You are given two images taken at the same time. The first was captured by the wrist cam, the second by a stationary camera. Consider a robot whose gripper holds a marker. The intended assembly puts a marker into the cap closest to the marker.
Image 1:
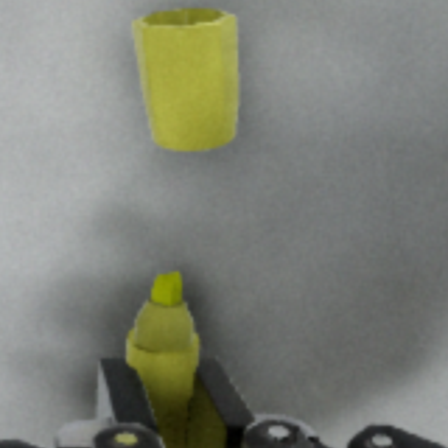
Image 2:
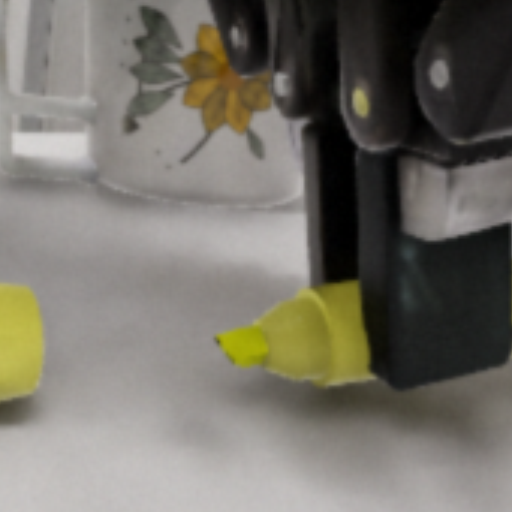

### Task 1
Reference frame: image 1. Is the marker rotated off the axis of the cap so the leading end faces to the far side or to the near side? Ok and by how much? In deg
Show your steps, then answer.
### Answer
Leading end at [170, 270]
30 mm back along its center line: [161, 394]
If it were straight, that would be at [176, 382]
The difference has a component of 14.0 px to the near side
At about 2.77 px/mm, that's 14.0 / 2.77 = 5.1 mm
Its back end leans asin(5.1 / 30) = 10° that way, so its leading end points to the far side
Final answer: Far side, 10°

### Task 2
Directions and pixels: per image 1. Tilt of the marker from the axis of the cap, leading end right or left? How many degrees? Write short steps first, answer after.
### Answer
Leading end at [170, 270]
30 mm back along its center line: [161, 394]
If it were straight, that would be at [176, 382]
The difference has a component of 14.9 px left
At about 4.34 px/mm, that's 14.9 / 4.34 = 3.4 mm
Its back end leans asin(3.4 / 30) = 7° that way, so its leading end points right
Final answer: Right, 7°
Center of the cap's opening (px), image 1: [193, 136]
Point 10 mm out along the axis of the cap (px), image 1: [197, 183]
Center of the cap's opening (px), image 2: [27, 339]
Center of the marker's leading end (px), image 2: [217, 347]
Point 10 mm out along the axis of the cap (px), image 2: [89, 335]
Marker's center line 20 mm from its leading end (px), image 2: [334, 330]
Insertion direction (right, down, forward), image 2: [-0.91, 0.01, -0.41]
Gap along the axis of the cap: 29.1 mm
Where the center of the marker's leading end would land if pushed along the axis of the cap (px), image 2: [40, 360]
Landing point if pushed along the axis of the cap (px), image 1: [159, 139]

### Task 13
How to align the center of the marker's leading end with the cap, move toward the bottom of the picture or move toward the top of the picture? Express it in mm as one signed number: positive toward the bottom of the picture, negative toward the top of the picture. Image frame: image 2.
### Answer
-3.2

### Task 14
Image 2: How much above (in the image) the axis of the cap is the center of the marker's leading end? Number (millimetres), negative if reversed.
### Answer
-3.2

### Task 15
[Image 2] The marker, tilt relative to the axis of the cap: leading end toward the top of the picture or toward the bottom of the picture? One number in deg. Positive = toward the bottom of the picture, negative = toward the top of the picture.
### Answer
4

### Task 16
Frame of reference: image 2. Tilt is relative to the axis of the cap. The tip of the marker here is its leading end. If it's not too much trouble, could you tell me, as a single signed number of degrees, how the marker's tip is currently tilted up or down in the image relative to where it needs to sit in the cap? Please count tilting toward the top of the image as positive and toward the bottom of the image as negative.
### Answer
-4°
